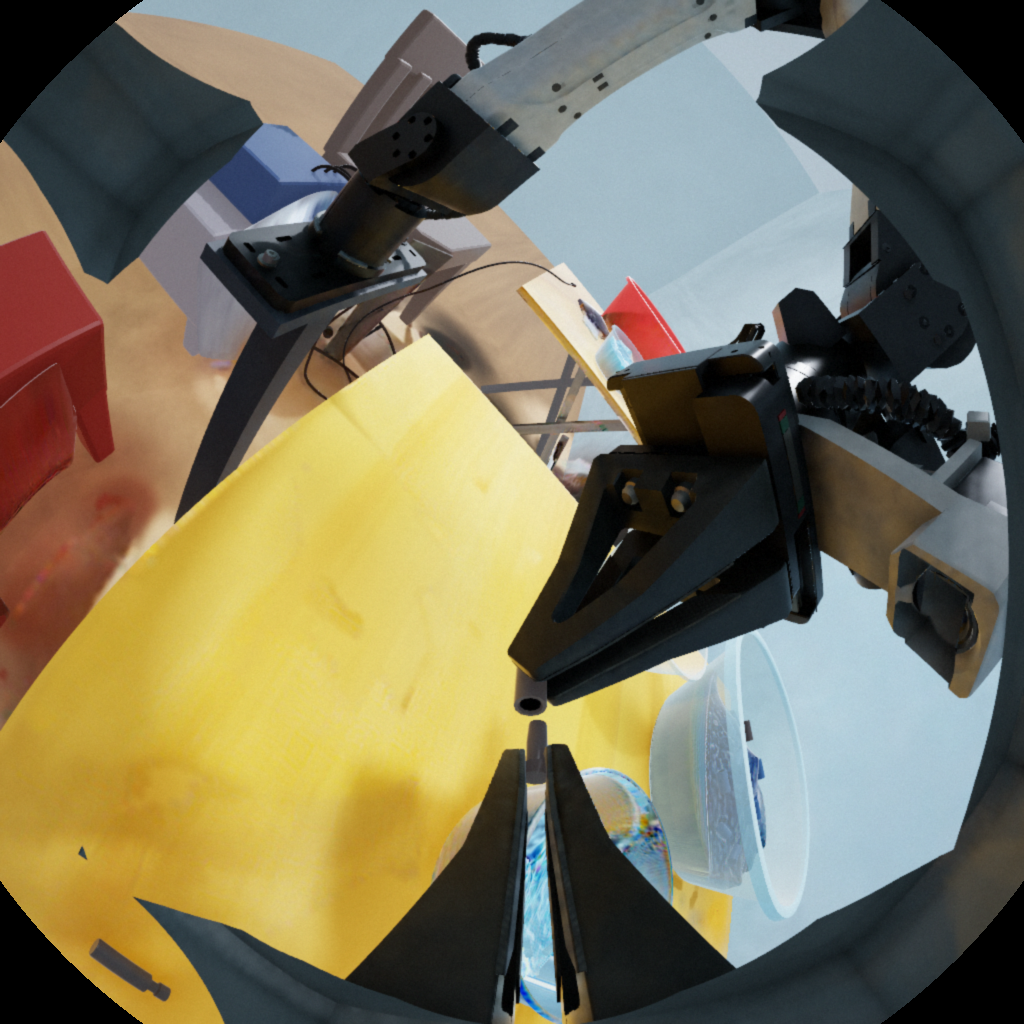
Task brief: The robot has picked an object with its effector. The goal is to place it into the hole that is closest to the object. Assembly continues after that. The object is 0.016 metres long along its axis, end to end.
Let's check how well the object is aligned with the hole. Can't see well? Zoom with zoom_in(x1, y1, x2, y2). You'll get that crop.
zoom_in(460, 700, 580, 820)
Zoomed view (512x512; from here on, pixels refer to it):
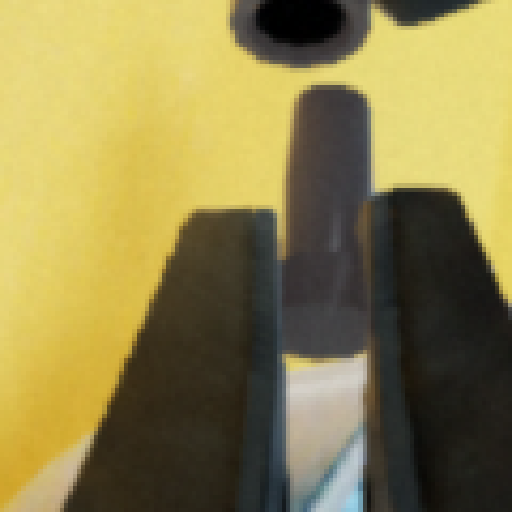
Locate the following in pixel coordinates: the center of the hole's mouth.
(300, 25)
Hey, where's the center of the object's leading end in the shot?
(331, 106)
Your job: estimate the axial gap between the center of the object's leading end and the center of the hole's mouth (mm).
5 mm
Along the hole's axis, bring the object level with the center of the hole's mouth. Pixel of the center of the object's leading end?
(334, 48)
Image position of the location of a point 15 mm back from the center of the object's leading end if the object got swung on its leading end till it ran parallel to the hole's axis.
(321, 316)
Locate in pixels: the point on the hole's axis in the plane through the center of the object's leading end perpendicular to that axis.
(296, 83)
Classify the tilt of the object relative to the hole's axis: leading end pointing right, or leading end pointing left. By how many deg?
Left, 0.3 deg
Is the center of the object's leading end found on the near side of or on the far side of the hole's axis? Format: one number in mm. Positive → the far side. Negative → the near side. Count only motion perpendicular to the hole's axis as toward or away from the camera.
2
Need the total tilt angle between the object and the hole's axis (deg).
0.7 deg
